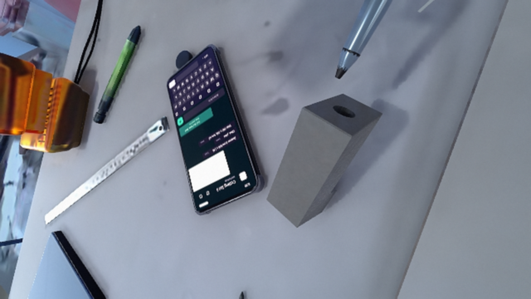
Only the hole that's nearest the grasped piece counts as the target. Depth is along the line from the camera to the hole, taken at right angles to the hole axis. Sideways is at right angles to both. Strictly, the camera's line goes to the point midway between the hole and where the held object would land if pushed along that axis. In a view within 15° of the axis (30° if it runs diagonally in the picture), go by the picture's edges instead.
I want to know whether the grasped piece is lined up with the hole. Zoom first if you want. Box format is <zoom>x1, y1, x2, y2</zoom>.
<zoom>240, 0, 400, 160</zoom>
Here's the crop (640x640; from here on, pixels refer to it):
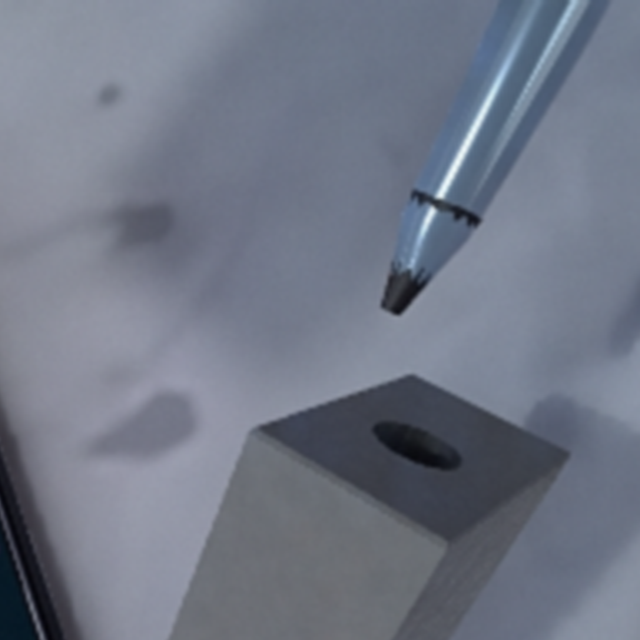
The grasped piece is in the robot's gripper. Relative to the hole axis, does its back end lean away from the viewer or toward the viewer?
away
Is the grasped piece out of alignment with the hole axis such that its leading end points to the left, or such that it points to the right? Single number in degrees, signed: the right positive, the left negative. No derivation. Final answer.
-3
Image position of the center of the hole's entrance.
[417, 444]
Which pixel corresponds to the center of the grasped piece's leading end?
[390, 311]
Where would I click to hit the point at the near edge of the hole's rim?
[411, 461]
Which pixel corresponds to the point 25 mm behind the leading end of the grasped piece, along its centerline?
[538, 32]
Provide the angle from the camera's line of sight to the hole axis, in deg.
70 degrees
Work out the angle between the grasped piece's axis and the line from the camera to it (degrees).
88 degrees
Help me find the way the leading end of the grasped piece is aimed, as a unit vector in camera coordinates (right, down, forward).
[-0.36, 0.82, 0.45]
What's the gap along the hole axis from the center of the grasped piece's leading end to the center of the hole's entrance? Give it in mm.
10.7 mm
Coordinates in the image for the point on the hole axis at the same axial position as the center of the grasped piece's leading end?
[469, 347]
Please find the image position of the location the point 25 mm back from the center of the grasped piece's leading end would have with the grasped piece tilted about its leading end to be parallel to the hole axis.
[525, 17]
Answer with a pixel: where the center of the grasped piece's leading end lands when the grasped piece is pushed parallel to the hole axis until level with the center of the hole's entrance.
[345, 408]
